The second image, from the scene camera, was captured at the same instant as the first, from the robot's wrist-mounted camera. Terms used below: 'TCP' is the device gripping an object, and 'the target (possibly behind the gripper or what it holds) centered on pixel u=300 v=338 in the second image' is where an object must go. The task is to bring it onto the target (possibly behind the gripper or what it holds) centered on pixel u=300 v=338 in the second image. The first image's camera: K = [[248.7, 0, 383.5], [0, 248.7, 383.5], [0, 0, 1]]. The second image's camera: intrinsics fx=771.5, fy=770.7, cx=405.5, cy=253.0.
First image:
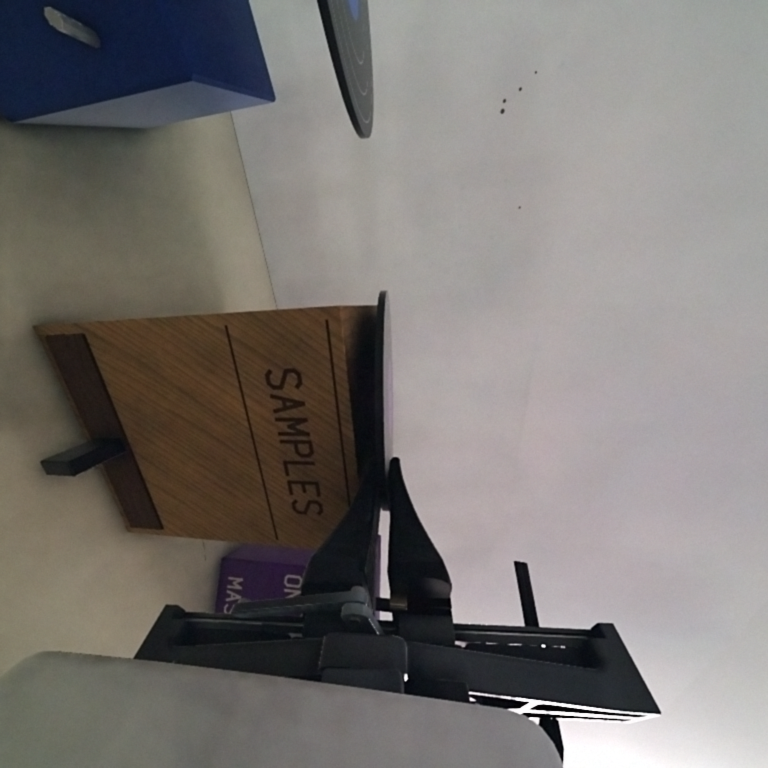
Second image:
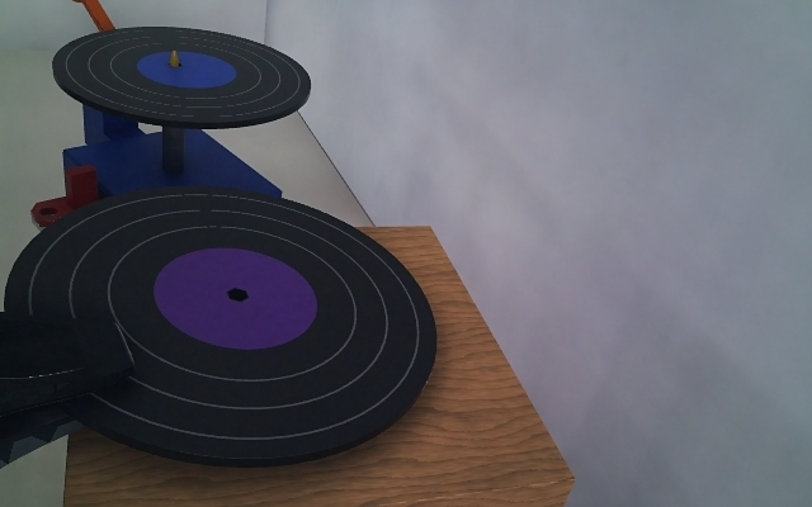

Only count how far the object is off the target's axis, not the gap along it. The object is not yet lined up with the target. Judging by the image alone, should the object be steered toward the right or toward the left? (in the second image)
Toward the right
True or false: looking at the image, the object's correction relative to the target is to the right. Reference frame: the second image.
True
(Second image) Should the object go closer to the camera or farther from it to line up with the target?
Closer
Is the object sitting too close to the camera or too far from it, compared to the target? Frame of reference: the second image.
Too far
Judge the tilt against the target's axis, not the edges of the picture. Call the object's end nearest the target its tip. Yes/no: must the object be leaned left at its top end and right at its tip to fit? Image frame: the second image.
yes
